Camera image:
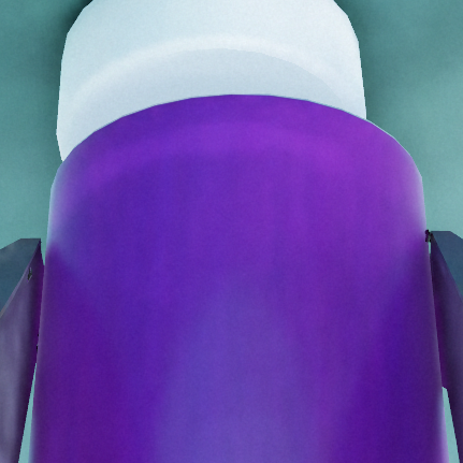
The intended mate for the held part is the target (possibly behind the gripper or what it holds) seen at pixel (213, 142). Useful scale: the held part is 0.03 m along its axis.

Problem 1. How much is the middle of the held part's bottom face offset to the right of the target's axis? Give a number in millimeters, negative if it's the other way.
+1.7

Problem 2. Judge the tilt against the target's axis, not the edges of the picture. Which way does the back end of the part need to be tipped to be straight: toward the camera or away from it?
The back end needs to be tipped toward the camera.

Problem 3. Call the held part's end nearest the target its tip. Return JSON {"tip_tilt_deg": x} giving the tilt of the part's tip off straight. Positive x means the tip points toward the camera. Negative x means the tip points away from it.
{"tip_tilt_deg": 6}

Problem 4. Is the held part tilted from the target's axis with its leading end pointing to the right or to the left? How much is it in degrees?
Right, 1 degree

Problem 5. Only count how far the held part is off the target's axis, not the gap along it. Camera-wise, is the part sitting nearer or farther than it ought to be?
farther

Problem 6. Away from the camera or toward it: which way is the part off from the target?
away
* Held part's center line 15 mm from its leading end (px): [239, 394]
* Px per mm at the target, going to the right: 13.6
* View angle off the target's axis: 51 degrees
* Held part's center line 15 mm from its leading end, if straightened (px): [243, 383]
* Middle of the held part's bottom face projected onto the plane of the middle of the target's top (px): [236, 166]
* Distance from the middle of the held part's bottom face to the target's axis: 3.4 mm
